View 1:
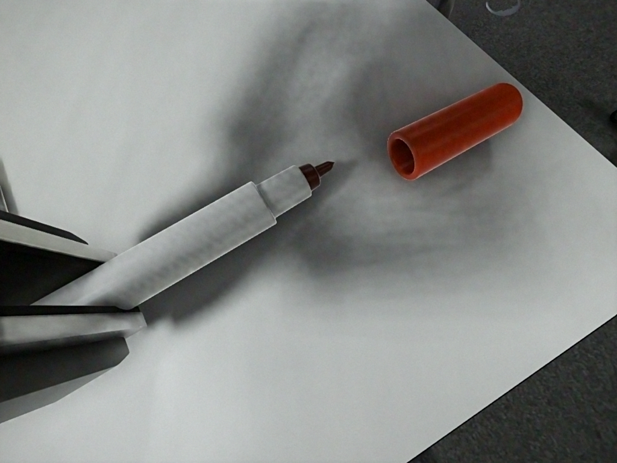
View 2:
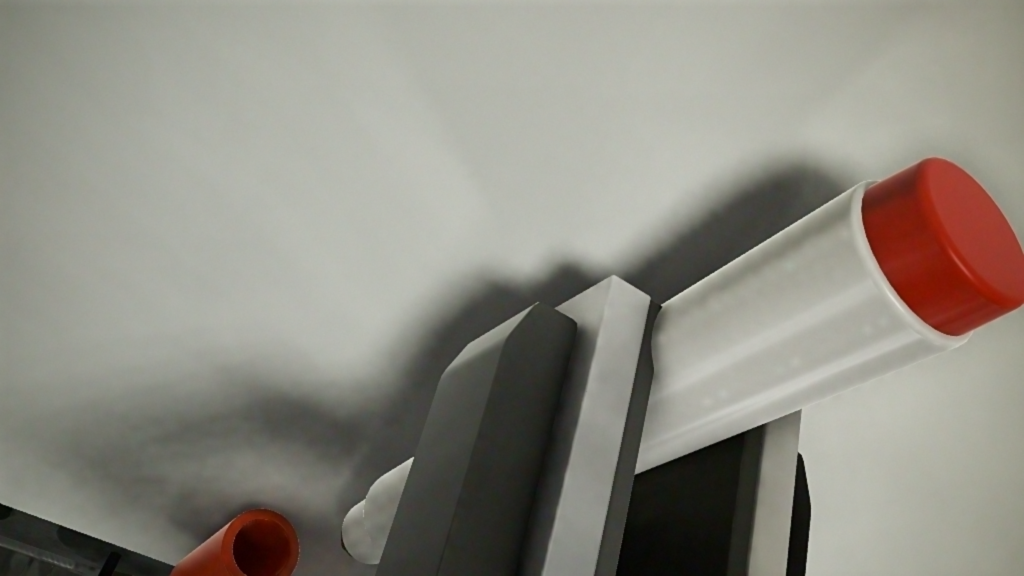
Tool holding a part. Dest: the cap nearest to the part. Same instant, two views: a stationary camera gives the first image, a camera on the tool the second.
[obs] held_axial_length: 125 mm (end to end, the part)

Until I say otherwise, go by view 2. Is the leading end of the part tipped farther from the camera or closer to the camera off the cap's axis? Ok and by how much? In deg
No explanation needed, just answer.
farther, 7°
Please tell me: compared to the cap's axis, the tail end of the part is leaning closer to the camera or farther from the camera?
closer
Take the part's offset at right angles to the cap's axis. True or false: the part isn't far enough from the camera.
False
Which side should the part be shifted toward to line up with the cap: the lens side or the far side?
the lens side
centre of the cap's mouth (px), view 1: (401, 157)
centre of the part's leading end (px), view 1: (334, 162)
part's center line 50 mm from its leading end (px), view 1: (195, 242)
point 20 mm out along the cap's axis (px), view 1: (346, 186)
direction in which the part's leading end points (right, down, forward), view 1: [0.85, -0.51, 0.11]
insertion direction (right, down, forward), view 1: [0.89, -0.46, 0.01]
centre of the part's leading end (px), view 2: (344, 545)
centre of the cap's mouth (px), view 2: (262, 548)
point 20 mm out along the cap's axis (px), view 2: (307, 522)
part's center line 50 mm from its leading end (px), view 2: (476, 479)
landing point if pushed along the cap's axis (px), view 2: (298, 568)
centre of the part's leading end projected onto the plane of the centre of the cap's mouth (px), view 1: (387, 135)
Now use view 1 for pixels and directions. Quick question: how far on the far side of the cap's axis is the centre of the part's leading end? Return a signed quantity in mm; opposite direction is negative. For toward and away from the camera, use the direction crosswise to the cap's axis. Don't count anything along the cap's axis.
+2.5
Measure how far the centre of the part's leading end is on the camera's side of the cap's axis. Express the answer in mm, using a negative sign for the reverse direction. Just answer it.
-2.5
